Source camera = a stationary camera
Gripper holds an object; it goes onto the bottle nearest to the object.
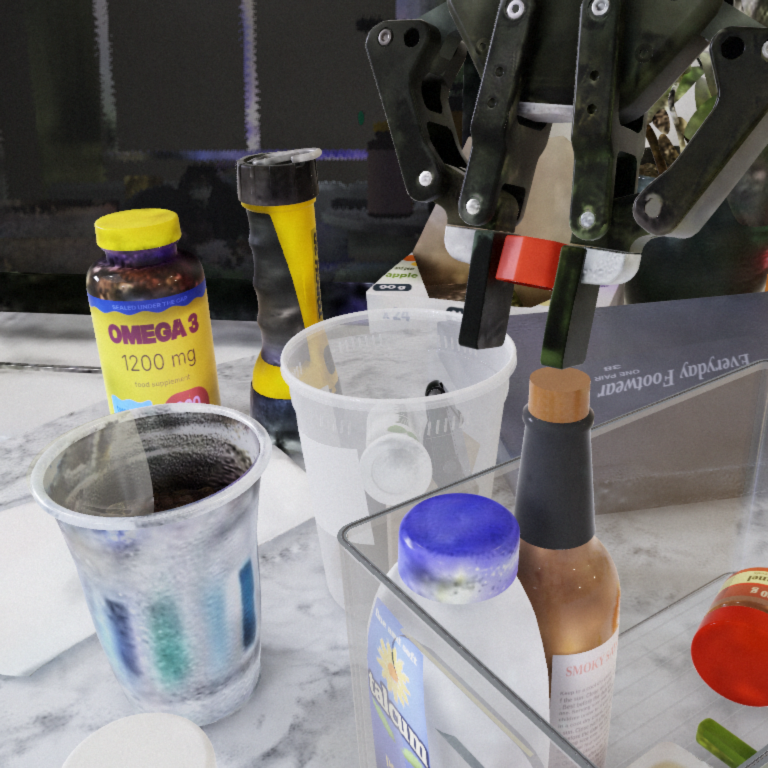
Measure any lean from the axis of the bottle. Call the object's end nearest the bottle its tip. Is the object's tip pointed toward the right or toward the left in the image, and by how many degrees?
Toward the left, 9°
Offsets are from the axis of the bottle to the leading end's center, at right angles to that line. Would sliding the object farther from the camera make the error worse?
No
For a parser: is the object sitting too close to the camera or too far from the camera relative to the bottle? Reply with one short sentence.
It is too close to the camera.
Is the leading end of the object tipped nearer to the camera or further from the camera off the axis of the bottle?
nearer
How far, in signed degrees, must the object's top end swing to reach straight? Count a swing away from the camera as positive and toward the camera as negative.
-22°
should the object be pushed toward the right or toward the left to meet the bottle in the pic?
toward the right
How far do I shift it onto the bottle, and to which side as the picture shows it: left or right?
9.9 mm to the right
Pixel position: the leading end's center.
(533, 286)
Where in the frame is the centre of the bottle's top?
(560, 378)
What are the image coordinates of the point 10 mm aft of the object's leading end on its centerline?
(539, 254)
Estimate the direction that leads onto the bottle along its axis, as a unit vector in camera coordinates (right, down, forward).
[0.04, 0.90, 0.43]
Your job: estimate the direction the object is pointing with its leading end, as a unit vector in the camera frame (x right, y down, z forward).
[-0.19, 0.98, 0.10]
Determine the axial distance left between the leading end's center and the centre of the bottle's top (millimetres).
34.6 mm
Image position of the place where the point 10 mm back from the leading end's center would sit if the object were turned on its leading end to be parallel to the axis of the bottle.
(534, 255)
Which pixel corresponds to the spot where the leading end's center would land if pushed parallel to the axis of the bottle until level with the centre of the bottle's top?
(529, 385)
